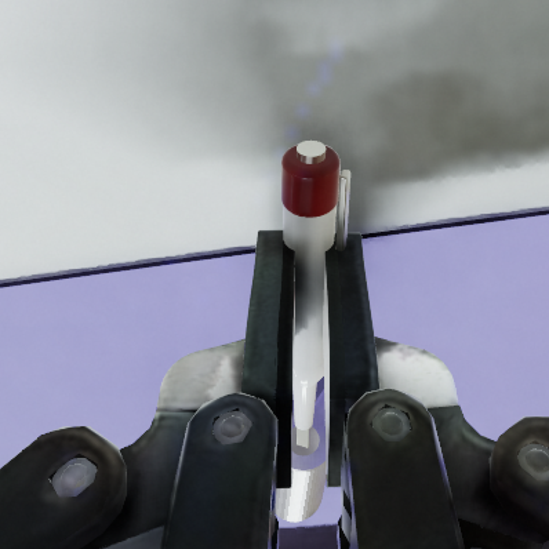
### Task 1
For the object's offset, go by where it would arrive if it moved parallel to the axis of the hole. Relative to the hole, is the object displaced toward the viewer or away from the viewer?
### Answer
Toward the viewer
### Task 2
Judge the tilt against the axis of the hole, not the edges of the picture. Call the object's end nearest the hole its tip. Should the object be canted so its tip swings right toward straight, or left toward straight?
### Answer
Left
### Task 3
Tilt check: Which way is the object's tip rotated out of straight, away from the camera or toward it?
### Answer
The tip is rotated 7° toward the camera.
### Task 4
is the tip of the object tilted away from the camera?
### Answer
no
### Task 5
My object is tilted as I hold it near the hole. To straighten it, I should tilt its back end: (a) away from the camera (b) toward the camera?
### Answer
b
